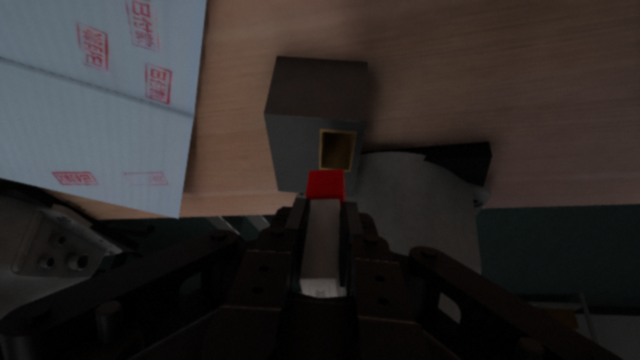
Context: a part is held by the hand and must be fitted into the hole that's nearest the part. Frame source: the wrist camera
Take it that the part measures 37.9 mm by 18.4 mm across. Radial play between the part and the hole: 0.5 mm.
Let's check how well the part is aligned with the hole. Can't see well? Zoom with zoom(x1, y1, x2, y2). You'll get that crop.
zoom(180, 50, 490, 360)
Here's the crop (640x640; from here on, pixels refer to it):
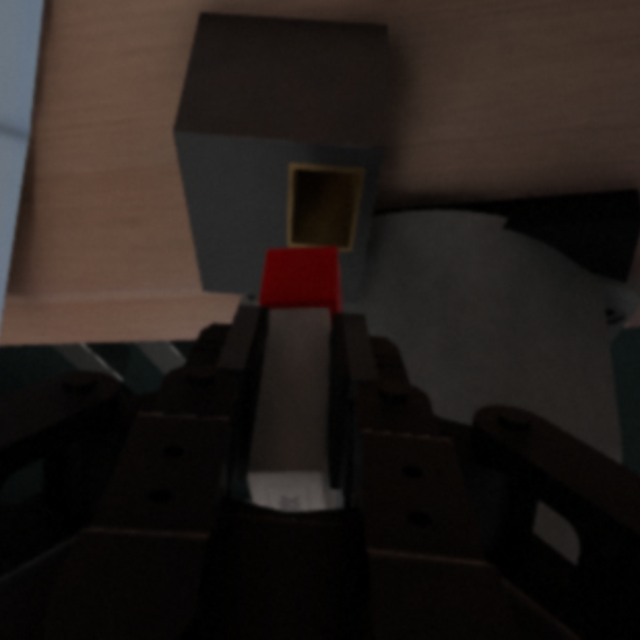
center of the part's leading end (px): [308, 301]
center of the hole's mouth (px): [322, 211]
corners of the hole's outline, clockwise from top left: [293, 168], [360, 173], [348, 247], [291, 243]
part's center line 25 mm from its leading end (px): [303, 370]
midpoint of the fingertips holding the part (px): [297, 362]
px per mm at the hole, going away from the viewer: 1.9
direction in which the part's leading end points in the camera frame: [0.07, -0.63, 0.78]
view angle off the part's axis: 42°
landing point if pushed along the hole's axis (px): [317, 190]
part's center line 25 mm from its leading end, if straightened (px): [301, 388]

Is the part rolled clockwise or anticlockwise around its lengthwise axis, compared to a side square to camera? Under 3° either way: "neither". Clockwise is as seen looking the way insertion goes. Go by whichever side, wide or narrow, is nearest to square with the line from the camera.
anticlockwise

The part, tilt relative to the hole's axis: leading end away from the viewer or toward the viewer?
away

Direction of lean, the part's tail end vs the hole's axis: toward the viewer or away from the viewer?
toward

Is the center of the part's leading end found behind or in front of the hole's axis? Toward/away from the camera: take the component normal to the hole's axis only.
in front

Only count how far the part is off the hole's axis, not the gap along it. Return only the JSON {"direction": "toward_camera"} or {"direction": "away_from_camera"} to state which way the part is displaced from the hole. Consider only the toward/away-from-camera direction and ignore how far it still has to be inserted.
{"direction": "toward_camera"}

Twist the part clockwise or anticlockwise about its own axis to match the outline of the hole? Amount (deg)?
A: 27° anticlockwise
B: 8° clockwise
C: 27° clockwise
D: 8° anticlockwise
B

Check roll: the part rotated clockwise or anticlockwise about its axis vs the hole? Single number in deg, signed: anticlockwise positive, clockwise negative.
8

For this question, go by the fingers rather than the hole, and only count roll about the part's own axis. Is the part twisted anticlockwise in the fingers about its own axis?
yes

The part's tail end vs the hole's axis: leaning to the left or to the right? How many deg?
0°
